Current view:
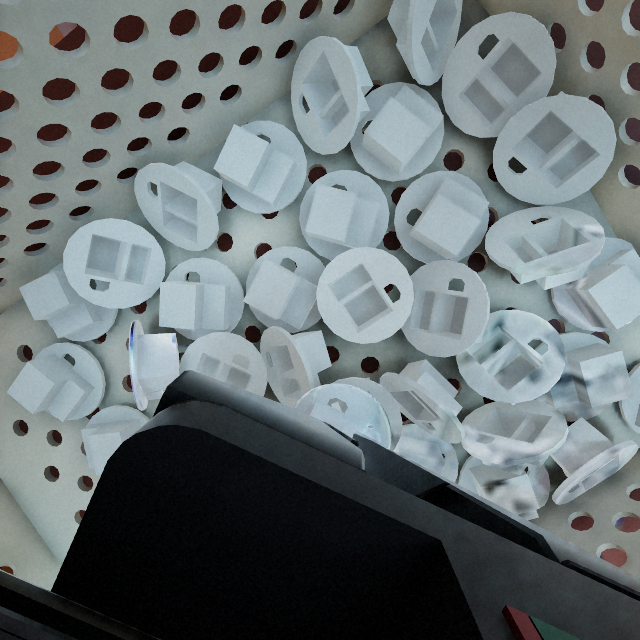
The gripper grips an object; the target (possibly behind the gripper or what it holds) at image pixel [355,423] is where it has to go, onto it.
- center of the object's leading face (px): (338, 430)
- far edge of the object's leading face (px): (336, 476)
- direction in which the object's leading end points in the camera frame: [0.12, -0.18, 0.98]
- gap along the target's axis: 12 mm
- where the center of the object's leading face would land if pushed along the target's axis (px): (340, 416)
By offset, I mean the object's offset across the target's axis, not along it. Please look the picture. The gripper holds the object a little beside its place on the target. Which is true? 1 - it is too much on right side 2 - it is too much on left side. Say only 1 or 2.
2
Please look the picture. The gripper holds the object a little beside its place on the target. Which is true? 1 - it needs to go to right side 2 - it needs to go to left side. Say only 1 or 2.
1
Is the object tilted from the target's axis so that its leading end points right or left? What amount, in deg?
right, 1 deg
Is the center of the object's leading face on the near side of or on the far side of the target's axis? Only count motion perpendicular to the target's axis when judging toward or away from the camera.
near side
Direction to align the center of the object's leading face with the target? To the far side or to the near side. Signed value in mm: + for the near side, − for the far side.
-2
